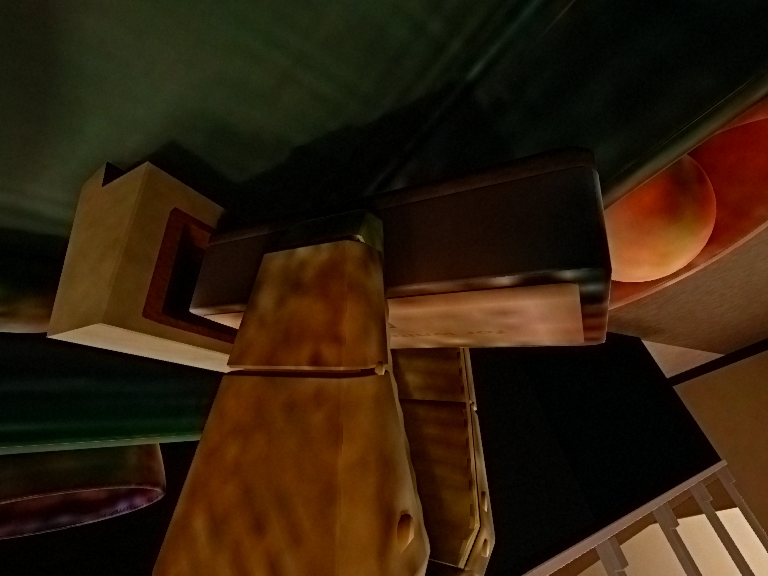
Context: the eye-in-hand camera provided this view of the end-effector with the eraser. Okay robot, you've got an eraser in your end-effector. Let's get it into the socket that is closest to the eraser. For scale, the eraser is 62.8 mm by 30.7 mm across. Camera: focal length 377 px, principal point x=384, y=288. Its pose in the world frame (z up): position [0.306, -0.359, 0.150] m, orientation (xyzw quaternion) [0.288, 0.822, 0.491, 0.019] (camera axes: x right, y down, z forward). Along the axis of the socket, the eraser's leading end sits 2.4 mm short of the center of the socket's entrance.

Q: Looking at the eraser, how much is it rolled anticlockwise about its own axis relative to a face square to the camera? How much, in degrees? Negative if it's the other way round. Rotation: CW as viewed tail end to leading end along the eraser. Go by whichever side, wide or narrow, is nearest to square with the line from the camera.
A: -24
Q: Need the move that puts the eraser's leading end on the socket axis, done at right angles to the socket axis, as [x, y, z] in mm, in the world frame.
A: [-0.1, -3.2, -0.4]
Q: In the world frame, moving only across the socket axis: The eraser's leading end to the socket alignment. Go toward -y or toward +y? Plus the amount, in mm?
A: 3.2 mm -y
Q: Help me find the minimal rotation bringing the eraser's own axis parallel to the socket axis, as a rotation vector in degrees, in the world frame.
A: [1, -4, 2]
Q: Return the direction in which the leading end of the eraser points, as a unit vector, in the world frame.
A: [0.92, -0.04, -0.38]
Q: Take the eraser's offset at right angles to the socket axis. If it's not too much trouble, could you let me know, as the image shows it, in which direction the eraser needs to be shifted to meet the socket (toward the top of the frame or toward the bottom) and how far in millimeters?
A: Toward the top of the frame, 2.0 mm
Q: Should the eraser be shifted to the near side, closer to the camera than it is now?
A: Yes
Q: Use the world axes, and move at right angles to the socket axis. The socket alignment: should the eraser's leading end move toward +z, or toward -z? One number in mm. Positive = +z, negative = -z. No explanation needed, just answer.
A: -0.4
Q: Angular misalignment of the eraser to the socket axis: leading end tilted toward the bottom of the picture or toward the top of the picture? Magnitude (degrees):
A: 5 deg up
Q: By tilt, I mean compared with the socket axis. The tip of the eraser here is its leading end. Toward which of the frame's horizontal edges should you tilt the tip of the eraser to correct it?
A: Toward the bottom edge
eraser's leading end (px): x=260, y=299
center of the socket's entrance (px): x=250, y=297
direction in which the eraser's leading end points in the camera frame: [-0.89, 0.09, 0.45]
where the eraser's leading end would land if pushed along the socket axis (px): x=256, y=300
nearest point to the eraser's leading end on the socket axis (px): x=254, y=296
